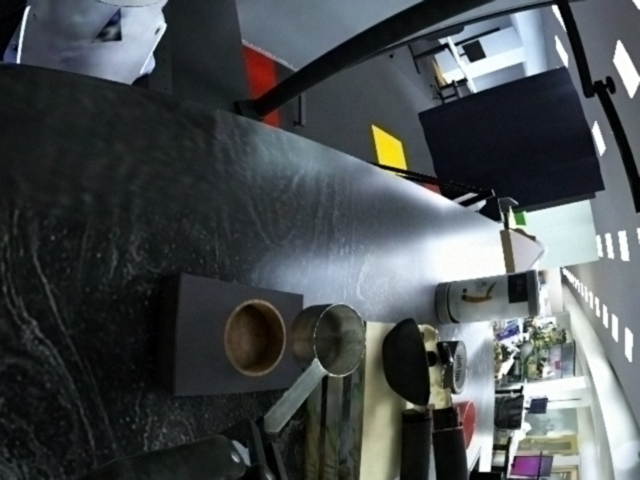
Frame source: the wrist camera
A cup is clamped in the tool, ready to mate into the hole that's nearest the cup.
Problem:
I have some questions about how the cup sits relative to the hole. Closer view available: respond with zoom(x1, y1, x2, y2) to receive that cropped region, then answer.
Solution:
zoom(180, 210, 390, 420)
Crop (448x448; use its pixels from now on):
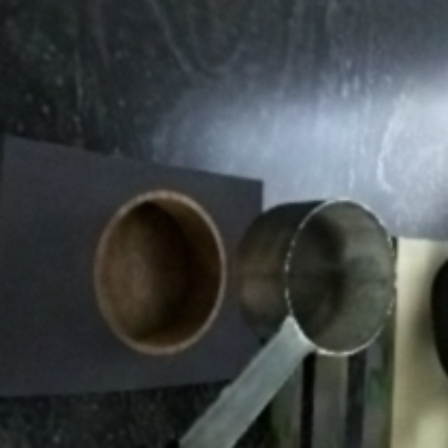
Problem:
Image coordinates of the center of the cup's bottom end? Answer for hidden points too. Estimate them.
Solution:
[286, 275]
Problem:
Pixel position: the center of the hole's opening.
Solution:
[165, 273]
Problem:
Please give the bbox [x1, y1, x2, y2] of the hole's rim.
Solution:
[100, 197, 221, 347]
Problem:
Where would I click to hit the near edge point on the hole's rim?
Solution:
[100, 266]
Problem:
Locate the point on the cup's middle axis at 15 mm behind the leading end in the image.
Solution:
[322, 276]
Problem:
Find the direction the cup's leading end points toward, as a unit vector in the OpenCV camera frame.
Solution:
[-0.67, 0.21, 0.72]
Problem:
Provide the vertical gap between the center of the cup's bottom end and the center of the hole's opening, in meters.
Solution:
0.030
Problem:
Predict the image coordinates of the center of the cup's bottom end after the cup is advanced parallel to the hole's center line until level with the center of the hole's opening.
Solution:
[217, 270]
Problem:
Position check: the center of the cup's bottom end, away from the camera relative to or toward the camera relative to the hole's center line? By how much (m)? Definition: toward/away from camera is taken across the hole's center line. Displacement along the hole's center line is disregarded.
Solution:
0.021 m away
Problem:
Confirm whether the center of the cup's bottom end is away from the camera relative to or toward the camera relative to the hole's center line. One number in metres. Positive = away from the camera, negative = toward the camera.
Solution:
0.021
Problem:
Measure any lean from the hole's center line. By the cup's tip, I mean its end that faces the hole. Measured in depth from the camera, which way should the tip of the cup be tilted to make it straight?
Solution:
Toward the camera
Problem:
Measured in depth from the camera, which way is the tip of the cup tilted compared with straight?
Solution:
Away from the camera
